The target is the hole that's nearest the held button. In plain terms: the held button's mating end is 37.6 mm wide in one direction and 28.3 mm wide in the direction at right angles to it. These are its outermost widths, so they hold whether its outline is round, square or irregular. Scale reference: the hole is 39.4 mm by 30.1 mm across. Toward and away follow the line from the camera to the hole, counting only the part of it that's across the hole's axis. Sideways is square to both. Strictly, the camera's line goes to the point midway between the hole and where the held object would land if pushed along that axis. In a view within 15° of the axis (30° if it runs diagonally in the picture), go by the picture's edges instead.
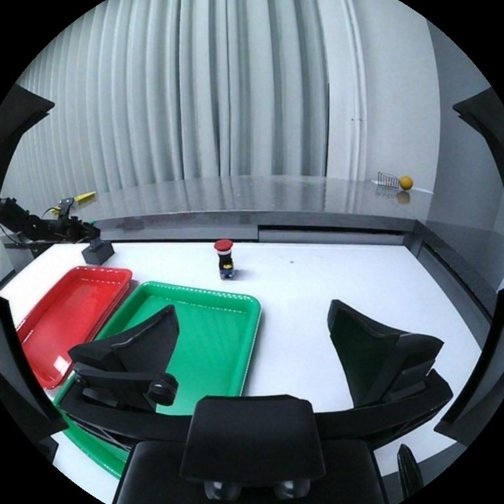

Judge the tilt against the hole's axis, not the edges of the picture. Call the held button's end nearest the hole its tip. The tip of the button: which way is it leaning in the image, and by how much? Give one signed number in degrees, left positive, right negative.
6°
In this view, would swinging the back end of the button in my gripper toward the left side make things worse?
No
